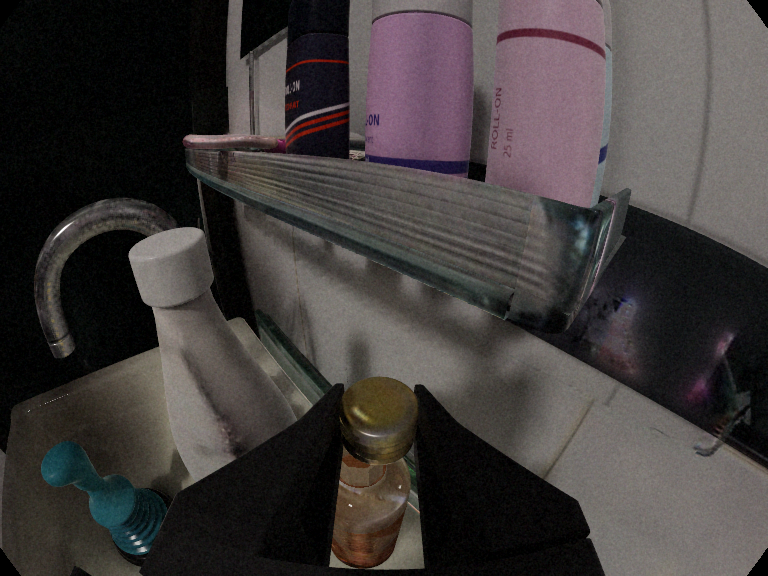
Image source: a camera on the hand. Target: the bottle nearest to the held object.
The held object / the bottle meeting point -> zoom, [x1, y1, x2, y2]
[310, 390, 450, 530]
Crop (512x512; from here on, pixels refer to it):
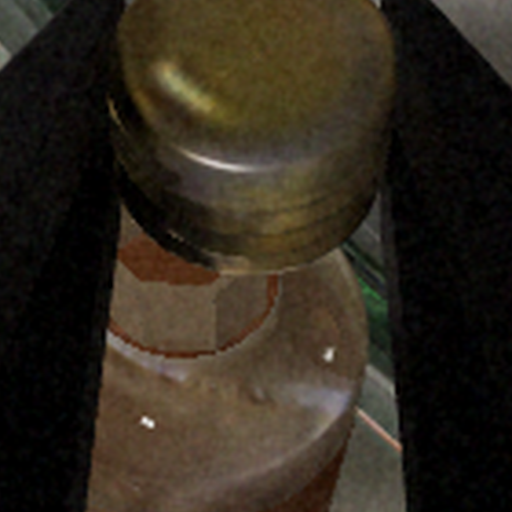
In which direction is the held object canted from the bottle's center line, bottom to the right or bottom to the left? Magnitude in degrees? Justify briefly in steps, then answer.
Bottom at (247, 156)
10 mm back along its center line: (250, 102)
If it were straight, that would be at (248, 95)
The difference has a component of 0.7 px to the right
At about 11.02 px/mm, that's 0.7 / 11.02 = 0.1 mm
Its upper end leans asin(0.1 / 10) = 1° that way, so its bottom points to the left
Answer: 1° left
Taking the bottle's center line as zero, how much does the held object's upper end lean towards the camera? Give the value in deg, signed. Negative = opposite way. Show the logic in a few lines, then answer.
Bottom at (247, 156)
10 mm back along its center line: (250, 102)
If it were straight, that would be at (248, 95)
The difference has a component of 6.7 px nearer to the camera
At about 8.49 px/mm, that's 6.7 / 8.49 = 0.8 mm
Its upper end leans asin(0.8 / 10) = 5° that way, so its bottom points further from the camera
Answer: +5
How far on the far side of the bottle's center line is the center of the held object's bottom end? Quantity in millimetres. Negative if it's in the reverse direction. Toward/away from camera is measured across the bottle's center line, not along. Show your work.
Bottom at (247, 156), bottle at (178, 219)
Gap along the axis ≈ 17.3 mm
Pushed straight on, it lands at (245, 244)
Its miss has a component of 26.3 px nearer to the camera
Scale that way ≈ 7.54 px/mm
Offset = 26.3 / 7.54 = 3.5 mm
Answer: -3.5
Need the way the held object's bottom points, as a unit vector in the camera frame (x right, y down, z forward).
[-0.04, 0.83, 0.55]
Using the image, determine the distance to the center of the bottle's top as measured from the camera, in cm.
13.3 cm
